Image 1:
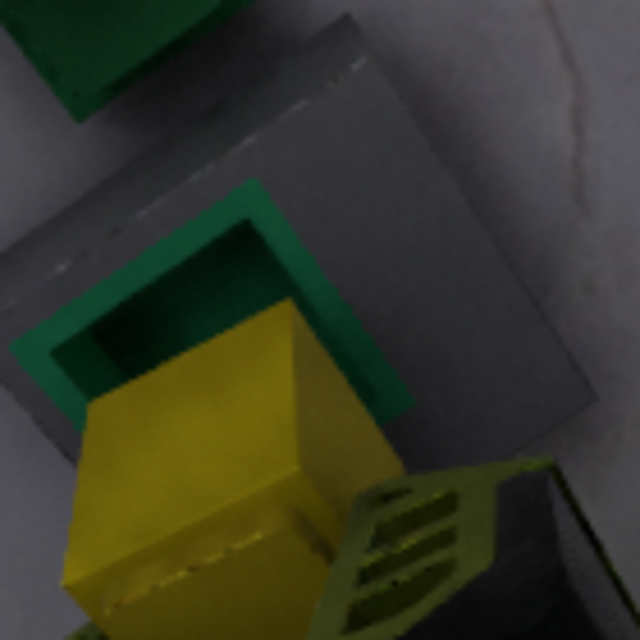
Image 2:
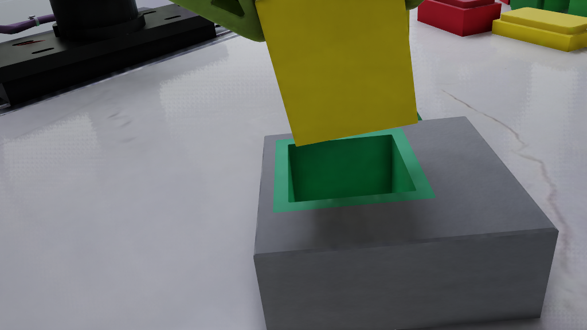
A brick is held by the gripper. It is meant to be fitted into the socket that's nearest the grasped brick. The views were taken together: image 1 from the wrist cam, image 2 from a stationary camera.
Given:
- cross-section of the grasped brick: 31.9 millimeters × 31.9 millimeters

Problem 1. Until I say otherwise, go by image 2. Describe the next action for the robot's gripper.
Swing the brick's tail end 8° right and 5° away from the camera, pivoting on its leading end. Turn it 3° counterclockwise, as seen from its tail end. Shift the brick 2.6 mm left and 1.9 mm away from the camera. Then push it straight in.
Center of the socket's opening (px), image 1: [218, 375]
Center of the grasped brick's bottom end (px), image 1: [249, 435]
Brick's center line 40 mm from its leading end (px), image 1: [251, 626]
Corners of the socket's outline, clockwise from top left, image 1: [47, 352], [247, 216], [380, 398], [191, 522]
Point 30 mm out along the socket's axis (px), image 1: [230, 465]
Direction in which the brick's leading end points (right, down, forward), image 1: [-0.08, -0.56, 0.82]
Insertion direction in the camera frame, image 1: [-0.15, -0.43, 0.89]
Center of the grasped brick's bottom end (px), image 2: [351, 106]
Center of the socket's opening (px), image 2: [345, 165]
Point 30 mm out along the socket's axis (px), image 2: [340, 72]
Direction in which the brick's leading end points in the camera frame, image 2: [0.24, 0.80, 0.55]
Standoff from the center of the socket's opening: 20.3 mm
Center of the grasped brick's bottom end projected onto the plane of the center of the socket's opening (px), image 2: [354, 167]
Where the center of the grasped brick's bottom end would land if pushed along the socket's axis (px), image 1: [239, 377]
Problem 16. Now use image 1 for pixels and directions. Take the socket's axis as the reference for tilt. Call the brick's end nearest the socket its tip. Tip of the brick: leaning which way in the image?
Right
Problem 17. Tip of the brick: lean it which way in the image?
Left
